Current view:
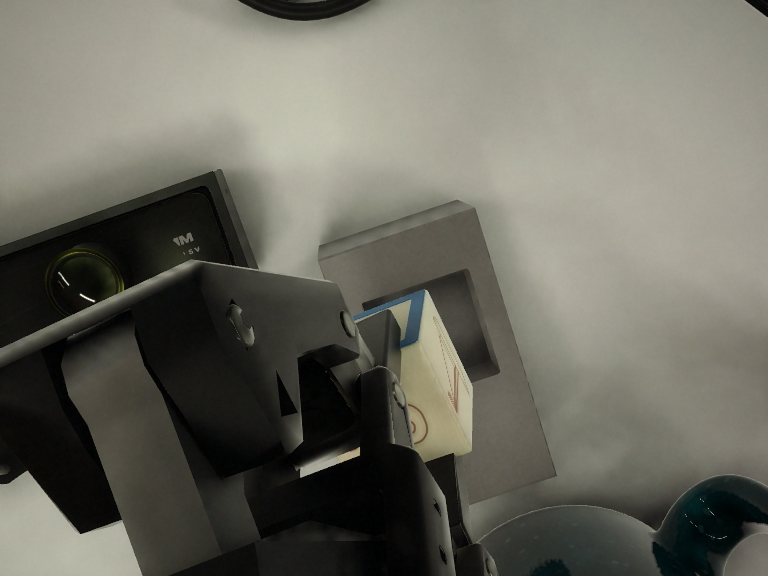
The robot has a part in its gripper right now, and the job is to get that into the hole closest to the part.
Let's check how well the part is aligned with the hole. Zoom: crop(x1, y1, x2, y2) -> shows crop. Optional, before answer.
crop(180, 70, 610, 500)
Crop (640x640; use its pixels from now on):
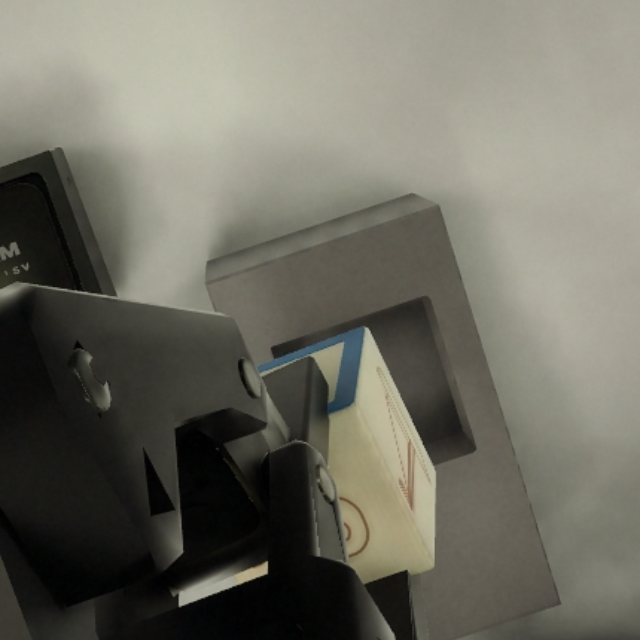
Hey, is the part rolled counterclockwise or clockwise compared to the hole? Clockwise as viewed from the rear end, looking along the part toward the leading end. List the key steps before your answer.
Across its leading end, its midline runs from (245,456) to (403,399)
Matched to the hole, that would run from (241,448) to (406,407)
So it's rolled about 6° counterclockwise
=> counterclockwise
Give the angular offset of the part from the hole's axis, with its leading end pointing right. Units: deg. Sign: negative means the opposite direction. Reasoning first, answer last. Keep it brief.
Leading end at (322,428)
10 mm back along its center line: (317,456)
If it were straight, that would be at (327,443)
The difference has a component of 10.1 px left
At about 6.18 px/mm, that's 10.1 / 6.18 = 1.6 mm
Its rear end leans asin(1.6 / 10) = 9° that way, so its leading end points right
=> +9
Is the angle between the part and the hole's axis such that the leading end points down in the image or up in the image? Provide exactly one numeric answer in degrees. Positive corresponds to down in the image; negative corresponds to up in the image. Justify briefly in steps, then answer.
Leading end at (322,428)
10 mm back along its center line: (317,456)
If it were straight, that would be at (327,443)
The difference has a component of 13.7 px down in the image
At about 6.01 px/mm, that's 13.7 / 6.01 = 2.3 mm
Its rear end leans asin(2.3 / 10) = 13° that way, so its leading end points up in the image
=> -13
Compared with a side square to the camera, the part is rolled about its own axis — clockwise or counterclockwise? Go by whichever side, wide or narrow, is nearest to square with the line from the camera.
counterclockwise
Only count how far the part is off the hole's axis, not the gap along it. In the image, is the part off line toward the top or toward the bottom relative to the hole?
Toward the top
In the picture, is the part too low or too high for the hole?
It's too high in the picture.
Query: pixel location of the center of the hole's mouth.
(374,400)
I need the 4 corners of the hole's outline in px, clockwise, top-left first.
(268,347), (429,294), (477,451), (321,503)
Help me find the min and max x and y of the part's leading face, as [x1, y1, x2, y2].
[207, 322, 437, 525]
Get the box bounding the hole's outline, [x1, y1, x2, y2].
[268, 294, 477, 503]
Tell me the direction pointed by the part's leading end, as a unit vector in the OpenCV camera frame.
[0.10, -0.39, 0.92]
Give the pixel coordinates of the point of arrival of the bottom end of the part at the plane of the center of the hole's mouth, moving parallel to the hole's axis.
(311,393)
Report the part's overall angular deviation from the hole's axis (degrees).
16°
